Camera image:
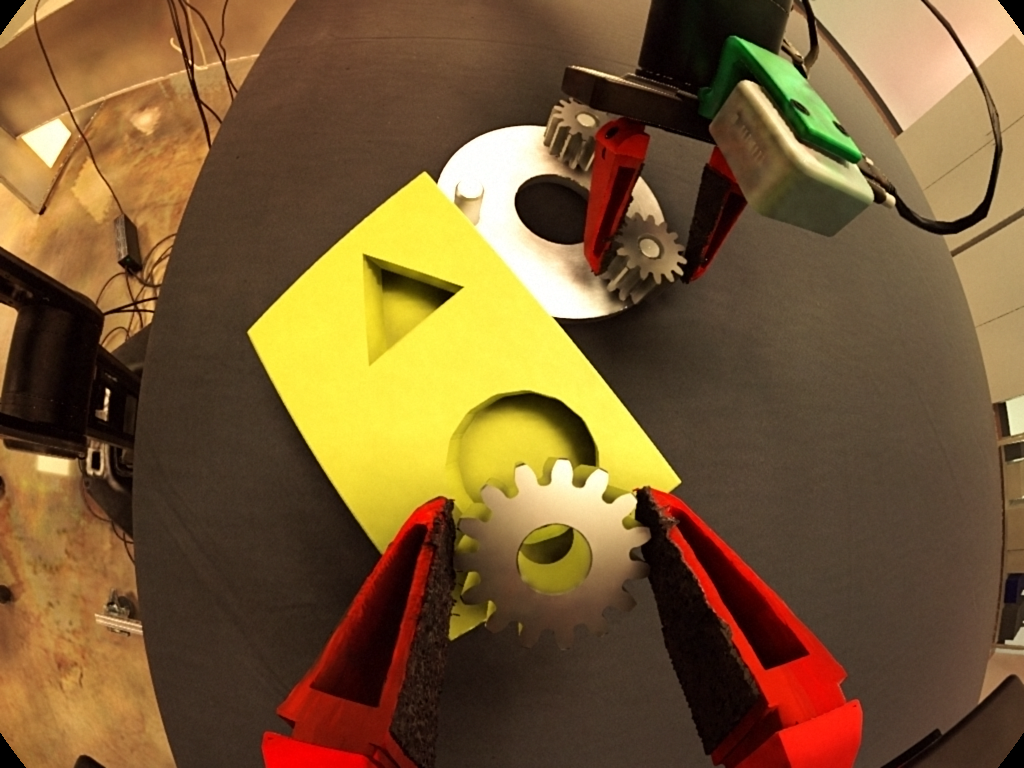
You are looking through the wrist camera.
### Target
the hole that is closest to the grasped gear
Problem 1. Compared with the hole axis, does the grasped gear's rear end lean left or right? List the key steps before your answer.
Leading end at (545, 536)
20 mm back along its center line: (552, 554)
If it were straight, that would be at (540, 561)
The difference has a component of 11.9 px right
At about 4.63 px/mm, that's 11.9 / 4.63 = 2.6 mm
Its rear end leans asin(2.6 / 20) = 7° that way, so its leading end points left
So: right

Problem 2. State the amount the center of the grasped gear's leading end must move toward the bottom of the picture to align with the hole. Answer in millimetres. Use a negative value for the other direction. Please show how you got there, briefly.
Leading end at (545, 536), hole at (521, 468)
Gap along the axis ≈ 7.1 mm
Pushed straight in, it lands at (546, 529)
Its miss has a component of 61.1 px toward the bottom of the picture
Scale that way ≈ 3.52 px/mm
Offset = 61.1 / 3.52 = 17.4 mm
So: -17.4

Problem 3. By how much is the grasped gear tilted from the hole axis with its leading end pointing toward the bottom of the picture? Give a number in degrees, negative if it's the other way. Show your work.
Leading end at (545, 536)
20 mm back along its center line: (552, 554)
If it were straight, that would be at (540, 561)
The difference has a component of 7.0 px toward the top of the picture
At about 4.27 px/mm, that's 7.0 / 4.27 = 1.6 mm
Its rear end leans asin(1.6 / 20) = 5° that way, so its leading end points toward the bottom of the picture
So: 5

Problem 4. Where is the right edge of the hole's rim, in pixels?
(600, 468)

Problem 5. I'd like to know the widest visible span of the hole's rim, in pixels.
155 px

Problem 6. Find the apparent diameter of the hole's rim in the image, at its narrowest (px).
152 px

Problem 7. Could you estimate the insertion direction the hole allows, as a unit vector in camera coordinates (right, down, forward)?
[0.13, 0.08, 0.99]

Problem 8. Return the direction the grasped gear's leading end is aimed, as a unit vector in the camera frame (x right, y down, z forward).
[0.00, 0.16, 0.99]
